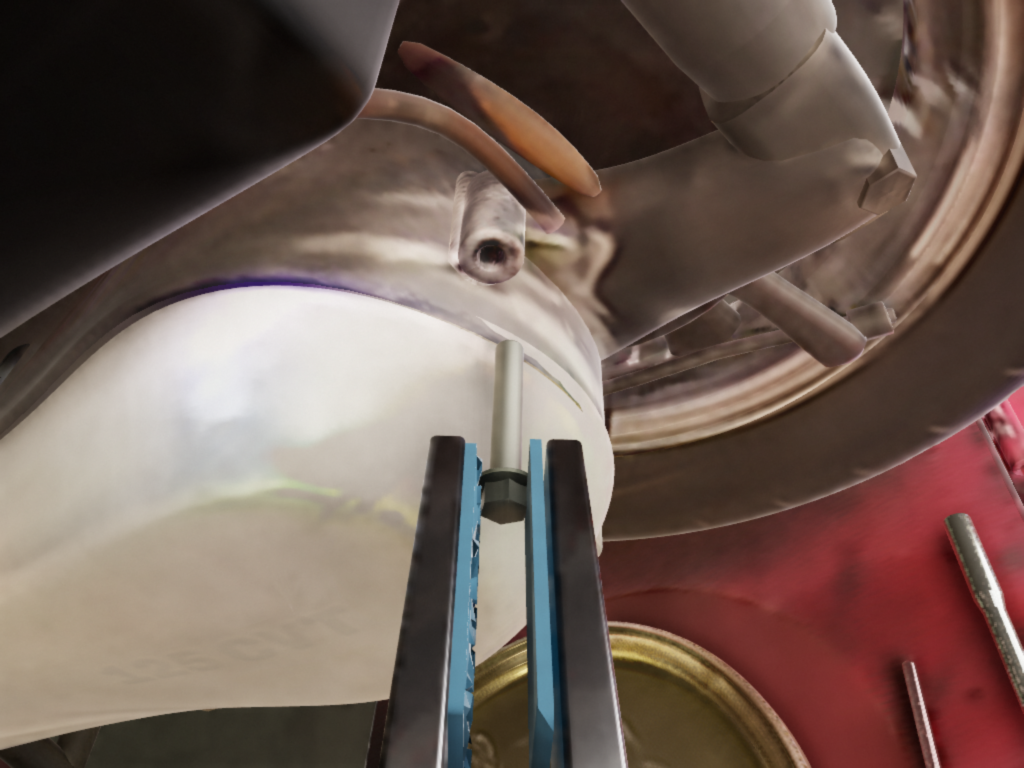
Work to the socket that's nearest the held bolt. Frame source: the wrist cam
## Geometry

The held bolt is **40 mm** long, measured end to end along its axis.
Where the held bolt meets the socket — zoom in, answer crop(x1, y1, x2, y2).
crop(370, 130, 710, 470)
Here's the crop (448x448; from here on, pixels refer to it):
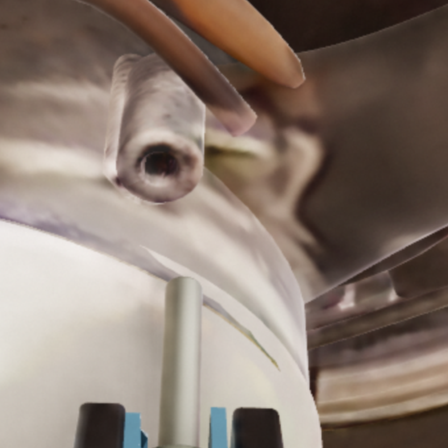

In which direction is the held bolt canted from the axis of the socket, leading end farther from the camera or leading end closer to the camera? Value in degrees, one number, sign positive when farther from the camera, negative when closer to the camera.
-7

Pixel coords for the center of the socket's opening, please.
(159, 169)

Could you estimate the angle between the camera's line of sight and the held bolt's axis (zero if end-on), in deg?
48 deg

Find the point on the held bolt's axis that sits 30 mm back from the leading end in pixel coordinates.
(178, 444)

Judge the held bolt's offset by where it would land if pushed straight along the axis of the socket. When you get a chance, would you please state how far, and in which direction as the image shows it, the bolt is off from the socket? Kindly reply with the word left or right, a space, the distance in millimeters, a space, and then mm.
right 5.7 mm

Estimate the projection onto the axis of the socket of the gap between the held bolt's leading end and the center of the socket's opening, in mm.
22.0 mm

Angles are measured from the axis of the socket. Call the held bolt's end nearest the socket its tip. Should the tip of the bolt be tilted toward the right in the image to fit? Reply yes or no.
yes

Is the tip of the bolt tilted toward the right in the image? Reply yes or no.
no

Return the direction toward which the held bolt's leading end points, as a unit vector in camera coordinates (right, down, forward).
[0.02, -0.77, 0.63]

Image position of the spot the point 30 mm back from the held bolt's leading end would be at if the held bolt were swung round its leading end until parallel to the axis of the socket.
(173, 428)

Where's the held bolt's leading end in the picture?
(183, 286)

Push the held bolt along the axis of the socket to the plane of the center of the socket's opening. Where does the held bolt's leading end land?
(190, 202)

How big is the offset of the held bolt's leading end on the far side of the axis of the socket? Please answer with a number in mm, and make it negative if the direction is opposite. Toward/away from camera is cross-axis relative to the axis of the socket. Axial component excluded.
6.4

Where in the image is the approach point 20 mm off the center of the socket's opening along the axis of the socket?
(151, 244)

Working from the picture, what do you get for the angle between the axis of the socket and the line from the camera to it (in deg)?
36 deg

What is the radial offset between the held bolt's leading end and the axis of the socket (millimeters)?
8.6 mm
